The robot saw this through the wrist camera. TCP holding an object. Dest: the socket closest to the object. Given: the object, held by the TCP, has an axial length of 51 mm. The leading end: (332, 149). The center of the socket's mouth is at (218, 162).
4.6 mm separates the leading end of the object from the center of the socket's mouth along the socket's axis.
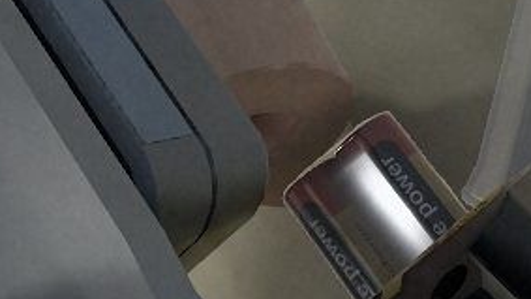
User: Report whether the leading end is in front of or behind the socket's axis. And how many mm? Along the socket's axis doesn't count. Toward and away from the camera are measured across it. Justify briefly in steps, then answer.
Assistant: Leading end at (332, 149), socket at (218, 162)
Gap along the axis ≈ 4.6 mm
Pushed straight in, it lands at (322, 130)
Its miss has a component of 19.0 px away from the viewer
Scale that way ≈ 2.02 px/mm
Offset = 19.0 / 2.02 = 9.4 mm
=> 9.4 mm behind
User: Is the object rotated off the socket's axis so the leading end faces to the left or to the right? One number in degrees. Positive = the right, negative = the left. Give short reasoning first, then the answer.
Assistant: Leading end at (332, 149)
20 mm back along its center line: (392, 230)
If it were straight, that would be at (378, 235)
The difference has a component of 16.6 px to the right
At about 5.17 px/mm, that's 16.6 / 5.17 = 3.2 mm
Its rear end leans asin(3.2 / 20) = 9° that way, so its leading end points to the left
=> -9
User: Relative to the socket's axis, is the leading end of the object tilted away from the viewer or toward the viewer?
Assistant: Toward
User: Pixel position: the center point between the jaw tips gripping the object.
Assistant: (433, 272)
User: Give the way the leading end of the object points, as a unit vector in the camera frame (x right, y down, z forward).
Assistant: [-0.60, -0.75, 0.29]
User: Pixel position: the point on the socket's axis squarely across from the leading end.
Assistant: (227, 182)
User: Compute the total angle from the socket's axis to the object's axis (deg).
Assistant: 15
